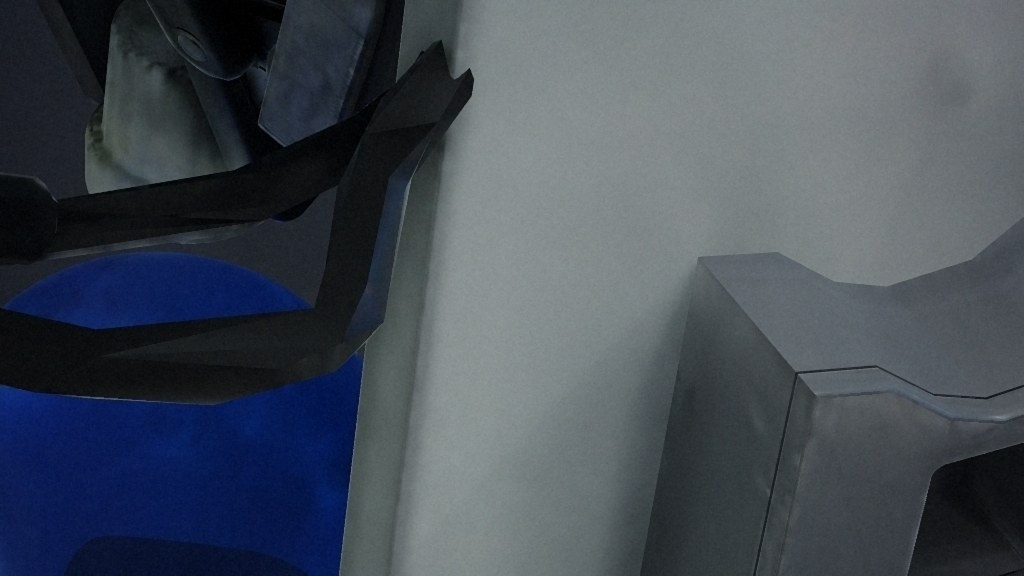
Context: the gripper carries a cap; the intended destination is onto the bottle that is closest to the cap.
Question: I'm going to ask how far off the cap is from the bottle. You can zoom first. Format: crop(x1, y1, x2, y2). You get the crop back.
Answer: crop(20, 30, 430, 440)
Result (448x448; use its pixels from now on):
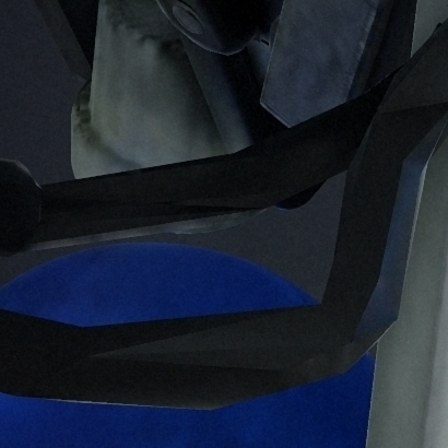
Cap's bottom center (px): x=181, y=162
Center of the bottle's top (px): x=160, y=278
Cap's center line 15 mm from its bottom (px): x=185, y=62
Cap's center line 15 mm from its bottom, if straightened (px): x=188, y=56
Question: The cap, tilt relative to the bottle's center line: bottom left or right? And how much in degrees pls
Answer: Right, 1°
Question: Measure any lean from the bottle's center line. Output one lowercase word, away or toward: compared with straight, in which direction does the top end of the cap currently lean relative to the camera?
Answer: toward
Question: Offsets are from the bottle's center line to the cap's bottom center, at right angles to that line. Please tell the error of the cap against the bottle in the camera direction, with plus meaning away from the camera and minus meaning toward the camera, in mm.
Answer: +2.9 mm
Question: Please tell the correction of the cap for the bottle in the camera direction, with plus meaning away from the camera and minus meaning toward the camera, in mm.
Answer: -2.9 mm
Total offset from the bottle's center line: 3.3 mm
